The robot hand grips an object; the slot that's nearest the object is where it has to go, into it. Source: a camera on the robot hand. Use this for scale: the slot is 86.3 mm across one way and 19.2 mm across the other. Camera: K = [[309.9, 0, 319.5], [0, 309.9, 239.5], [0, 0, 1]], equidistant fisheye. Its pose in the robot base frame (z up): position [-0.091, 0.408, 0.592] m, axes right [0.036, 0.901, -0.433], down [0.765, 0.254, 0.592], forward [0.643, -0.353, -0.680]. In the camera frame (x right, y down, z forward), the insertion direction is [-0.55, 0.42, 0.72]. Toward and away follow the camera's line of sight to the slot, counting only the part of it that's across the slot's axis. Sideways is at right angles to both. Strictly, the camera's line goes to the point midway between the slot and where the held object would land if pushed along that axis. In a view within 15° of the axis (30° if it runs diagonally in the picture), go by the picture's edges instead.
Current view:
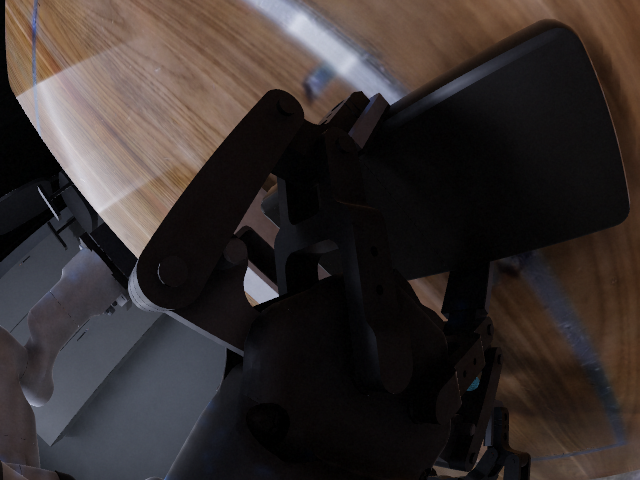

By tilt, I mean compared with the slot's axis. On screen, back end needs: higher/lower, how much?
Higher, 11°
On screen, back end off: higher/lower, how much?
Lower, 11°
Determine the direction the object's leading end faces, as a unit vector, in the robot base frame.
[0.64, -0.76, -0.08]
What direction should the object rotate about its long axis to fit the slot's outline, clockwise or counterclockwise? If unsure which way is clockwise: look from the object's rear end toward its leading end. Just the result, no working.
clockwise
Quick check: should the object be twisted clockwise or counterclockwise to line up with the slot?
clockwise
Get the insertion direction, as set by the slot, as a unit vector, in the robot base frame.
[0.76, -0.64, 0.00]
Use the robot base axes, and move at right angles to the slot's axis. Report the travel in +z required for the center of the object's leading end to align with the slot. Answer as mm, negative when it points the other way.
6.7
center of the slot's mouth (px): (287, 278)
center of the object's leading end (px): (309, 244)
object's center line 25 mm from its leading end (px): (336, 234)
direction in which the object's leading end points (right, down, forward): [-0.63, 0.25, 0.73]
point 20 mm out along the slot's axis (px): (302, 268)
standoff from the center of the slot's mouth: 33.4 mm
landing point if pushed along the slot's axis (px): (284, 264)
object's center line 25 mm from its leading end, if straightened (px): (332, 226)
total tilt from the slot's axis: 11°
